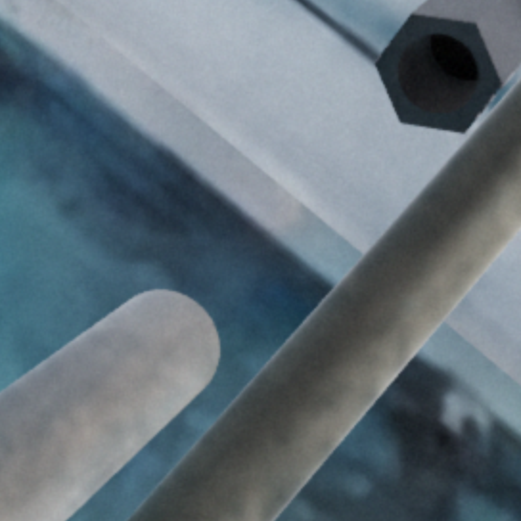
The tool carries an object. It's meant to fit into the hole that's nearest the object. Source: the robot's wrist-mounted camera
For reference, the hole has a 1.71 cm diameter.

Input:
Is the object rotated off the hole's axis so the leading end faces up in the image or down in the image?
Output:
down
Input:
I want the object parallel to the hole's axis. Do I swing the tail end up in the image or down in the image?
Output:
down
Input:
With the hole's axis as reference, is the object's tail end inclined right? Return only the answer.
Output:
yes
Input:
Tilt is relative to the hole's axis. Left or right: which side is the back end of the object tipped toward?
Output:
Right
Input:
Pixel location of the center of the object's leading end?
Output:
(164, 345)
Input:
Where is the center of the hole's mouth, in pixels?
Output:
(437, 73)
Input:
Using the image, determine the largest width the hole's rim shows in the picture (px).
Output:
82
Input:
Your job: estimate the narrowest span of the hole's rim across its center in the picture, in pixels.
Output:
78
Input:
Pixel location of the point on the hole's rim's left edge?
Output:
(397, 71)
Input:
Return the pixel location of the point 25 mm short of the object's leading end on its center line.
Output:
(108, 392)
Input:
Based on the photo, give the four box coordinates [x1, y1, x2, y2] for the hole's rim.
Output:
[398, 33, 477, 113]
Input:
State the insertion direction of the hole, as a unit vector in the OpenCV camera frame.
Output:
[0.28, -0.24, 0.93]
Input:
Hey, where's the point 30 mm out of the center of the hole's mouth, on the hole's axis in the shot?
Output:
(404, 107)
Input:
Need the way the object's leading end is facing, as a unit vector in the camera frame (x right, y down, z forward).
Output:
[0.22, -0.13, 0.97]
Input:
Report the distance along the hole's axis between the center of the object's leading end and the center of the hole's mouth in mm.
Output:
168.5 mm
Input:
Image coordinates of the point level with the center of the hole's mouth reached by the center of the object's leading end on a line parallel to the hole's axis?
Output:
(436, 73)
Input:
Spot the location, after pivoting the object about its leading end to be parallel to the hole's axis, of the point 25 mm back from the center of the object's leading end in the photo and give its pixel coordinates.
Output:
(97, 413)
